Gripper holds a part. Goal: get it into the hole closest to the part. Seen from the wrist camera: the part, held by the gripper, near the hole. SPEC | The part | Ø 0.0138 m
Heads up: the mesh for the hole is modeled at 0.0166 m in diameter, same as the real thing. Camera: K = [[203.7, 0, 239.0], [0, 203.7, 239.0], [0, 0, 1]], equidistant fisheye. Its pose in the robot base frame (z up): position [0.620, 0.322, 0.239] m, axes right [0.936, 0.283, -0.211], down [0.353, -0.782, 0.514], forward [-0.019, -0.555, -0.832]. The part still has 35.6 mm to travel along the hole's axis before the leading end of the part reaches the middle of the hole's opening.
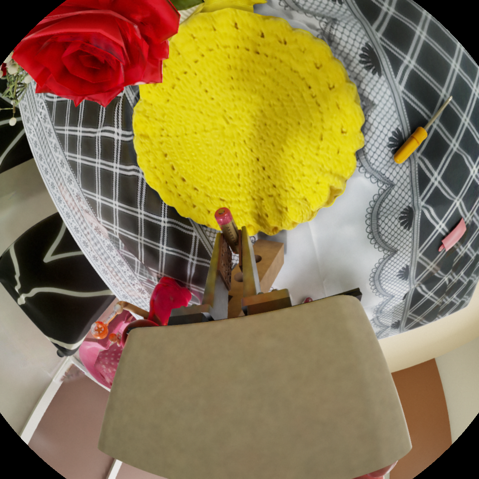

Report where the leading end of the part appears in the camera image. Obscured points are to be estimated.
(239, 248)
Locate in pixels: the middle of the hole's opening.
(241, 276)
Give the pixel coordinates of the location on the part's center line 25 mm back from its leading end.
(230, 231)
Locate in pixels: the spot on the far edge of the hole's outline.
(240, 271)
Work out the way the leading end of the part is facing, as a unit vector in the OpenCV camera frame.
[0.29, 0.64, 0.71]
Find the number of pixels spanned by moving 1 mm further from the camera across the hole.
0.6
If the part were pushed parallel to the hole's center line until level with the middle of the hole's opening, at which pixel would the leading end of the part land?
(243, 276)
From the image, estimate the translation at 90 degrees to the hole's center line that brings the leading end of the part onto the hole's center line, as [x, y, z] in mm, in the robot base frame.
[-1.5, -0.7, 0.4]
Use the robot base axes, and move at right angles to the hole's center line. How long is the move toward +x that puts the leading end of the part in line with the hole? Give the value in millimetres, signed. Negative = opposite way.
-2
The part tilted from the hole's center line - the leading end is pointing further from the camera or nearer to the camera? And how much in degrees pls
further, 17 degrees
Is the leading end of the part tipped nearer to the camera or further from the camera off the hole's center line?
further
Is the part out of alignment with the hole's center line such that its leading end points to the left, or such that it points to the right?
right
